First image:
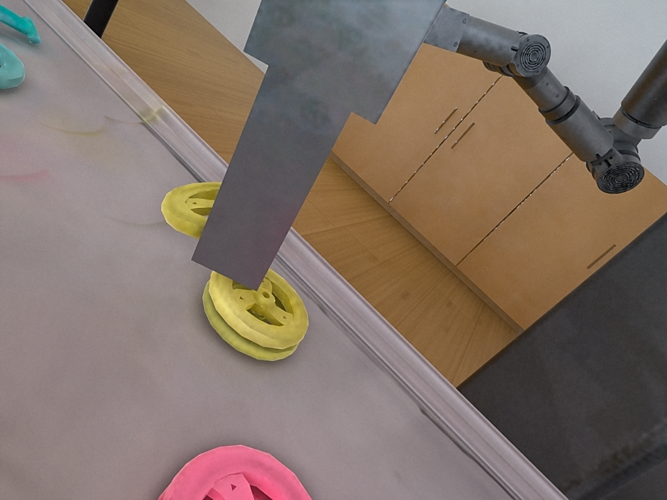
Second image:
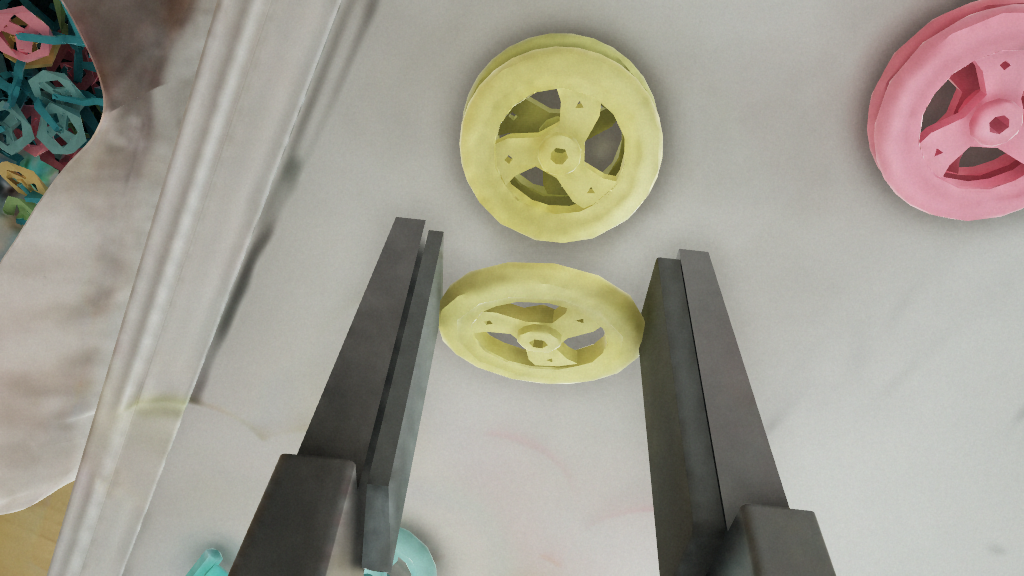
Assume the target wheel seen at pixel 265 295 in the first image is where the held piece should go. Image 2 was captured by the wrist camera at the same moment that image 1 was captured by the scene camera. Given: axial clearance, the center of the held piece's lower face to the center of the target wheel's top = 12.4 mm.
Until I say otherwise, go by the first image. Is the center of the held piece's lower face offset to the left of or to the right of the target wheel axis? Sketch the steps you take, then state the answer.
Leading end at (226, 219), target wheel at (265, 295)
Gap along the axis ≈ 12.4 mm
Pushed straight on, it lands at (202, 253)
Its miss has a component of 75.9 px to the left
Scale that way ≈ 3.8 px/mm
Offset = 75.9 / 3.8 = 20.0 mm
Answer: Left
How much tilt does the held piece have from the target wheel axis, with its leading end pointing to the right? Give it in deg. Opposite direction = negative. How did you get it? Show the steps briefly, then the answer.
Leading end at (226, 219)
10 mm back along its center line: (229, 181)
If it were straight, that would be at (248, 189)
The difference has a component of 19.2 px to the left
At about 4.24 px/mm, that's 19.2 / 4.24 = 4.5 mm
Its back end leans asin(4.5 / 10) = 27° that way, so its leading end points to the right
Answer: 27
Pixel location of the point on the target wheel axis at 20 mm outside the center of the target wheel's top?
(309, 243)
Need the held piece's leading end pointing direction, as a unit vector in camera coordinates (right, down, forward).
[-0.18, 0.88, 0.45]
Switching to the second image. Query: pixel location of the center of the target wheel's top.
(559, 156)
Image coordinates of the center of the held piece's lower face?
(541, 314)
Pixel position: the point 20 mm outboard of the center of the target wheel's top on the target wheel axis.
(552, 212)
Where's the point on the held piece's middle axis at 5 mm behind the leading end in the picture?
(538, 343)
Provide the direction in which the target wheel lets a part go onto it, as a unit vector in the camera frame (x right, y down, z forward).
[0.10, -0.50, 0.86]
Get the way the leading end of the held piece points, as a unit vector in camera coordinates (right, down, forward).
[0.12, -0.84, 0.53]
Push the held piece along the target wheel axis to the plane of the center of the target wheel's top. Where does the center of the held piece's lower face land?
(546, 273)
